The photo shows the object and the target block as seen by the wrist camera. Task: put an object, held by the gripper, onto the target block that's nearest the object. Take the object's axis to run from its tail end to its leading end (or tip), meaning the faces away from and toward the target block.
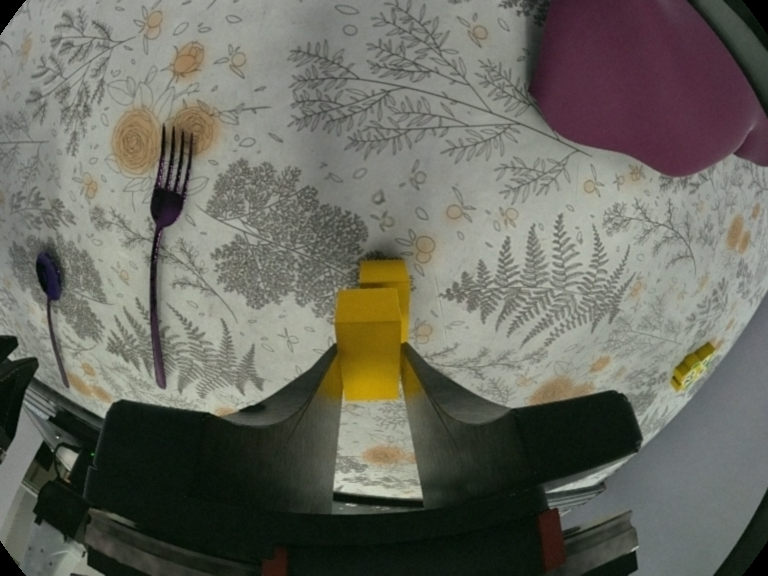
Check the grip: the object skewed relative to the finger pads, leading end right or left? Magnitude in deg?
0°
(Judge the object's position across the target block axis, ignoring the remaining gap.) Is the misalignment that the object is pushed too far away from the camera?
No
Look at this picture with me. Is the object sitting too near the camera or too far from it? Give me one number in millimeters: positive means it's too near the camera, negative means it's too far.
+4.1 mm
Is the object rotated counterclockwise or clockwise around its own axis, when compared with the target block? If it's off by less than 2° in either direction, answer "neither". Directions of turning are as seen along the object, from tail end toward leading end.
neither
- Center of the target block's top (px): (385, 322)
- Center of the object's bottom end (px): (369, 330)
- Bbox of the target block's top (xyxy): [359, 280, 411, 357]
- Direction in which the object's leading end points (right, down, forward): [-0.05, -0.53, 0.84]
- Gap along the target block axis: 0.0112 m
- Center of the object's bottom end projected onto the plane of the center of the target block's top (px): (368, 317)
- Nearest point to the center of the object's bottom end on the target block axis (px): (386, 336)
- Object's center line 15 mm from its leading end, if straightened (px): (369, 351)
